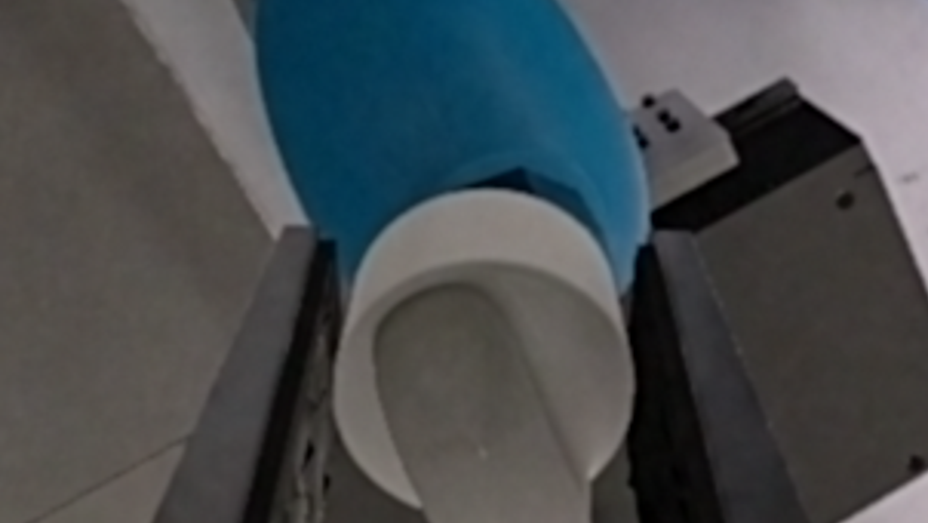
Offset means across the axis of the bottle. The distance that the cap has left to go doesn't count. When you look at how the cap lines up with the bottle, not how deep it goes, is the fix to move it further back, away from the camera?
Yes

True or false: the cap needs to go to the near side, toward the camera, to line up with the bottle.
False

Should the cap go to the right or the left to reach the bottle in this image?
The right

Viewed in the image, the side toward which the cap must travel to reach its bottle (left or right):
Right

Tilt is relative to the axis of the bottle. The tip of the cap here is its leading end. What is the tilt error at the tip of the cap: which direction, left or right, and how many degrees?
Right, 12°

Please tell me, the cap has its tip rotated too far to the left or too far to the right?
Too far to the right.

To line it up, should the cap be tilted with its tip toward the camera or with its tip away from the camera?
Tilt it 6° with its tip toward the camera.

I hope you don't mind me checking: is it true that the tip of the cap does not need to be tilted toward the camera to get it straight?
No
